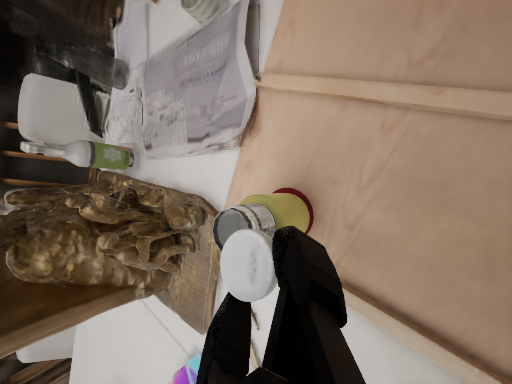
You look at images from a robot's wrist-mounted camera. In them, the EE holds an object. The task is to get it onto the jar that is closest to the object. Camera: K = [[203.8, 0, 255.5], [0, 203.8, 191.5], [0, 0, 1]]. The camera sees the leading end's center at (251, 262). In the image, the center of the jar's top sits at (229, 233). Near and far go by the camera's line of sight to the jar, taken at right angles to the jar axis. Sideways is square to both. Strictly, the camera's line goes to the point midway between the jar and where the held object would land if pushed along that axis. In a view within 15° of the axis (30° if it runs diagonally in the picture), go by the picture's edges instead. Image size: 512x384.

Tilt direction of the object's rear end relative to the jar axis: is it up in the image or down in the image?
up
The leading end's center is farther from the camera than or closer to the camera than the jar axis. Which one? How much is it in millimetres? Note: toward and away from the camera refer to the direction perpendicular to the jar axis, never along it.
closer, 30 mm
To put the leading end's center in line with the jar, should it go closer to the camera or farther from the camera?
farther
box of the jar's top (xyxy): [212, 208, 249, 257]
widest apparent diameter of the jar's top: 49 px
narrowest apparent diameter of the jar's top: 37 px
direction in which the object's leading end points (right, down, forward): [0.59, 0.19, 0.78]
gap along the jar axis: 19 mm
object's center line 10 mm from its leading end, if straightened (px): (245, 266)
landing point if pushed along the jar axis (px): (262, 256)
